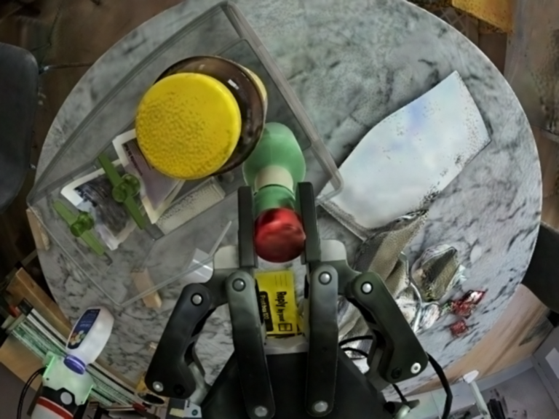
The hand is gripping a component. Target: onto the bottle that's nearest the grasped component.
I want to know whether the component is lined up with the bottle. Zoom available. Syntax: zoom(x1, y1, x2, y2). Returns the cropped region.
zoom(240, 170, 340, 270)
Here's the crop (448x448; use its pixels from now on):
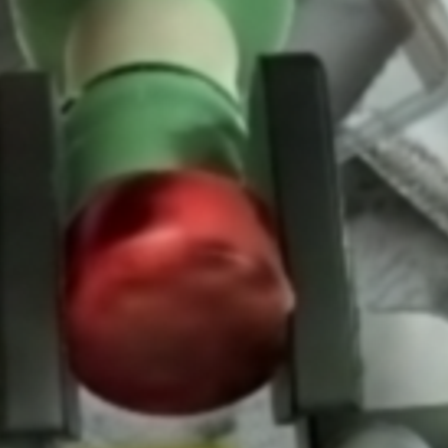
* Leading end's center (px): x=171, y=256
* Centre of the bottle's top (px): x=153, y=257
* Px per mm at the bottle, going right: 9.2
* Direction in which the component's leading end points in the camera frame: [-0.04, -0.61, 0.79]
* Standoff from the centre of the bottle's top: 2.8 mm
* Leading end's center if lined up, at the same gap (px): x=153, y=271
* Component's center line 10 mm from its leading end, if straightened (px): x=174, y=308
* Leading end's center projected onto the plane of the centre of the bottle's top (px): x=171, y=243
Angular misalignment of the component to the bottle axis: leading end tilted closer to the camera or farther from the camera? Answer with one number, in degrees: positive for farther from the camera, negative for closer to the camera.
-10.4
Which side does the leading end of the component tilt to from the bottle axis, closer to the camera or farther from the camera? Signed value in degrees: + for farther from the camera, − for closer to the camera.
-10.4
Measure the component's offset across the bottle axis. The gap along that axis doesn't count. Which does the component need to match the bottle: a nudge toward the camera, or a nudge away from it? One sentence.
It needs a nudge away from the camera.
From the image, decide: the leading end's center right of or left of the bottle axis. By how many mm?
Right, 2.0 mm
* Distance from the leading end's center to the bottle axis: 2.6 mm
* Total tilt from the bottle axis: 10.5 degrees
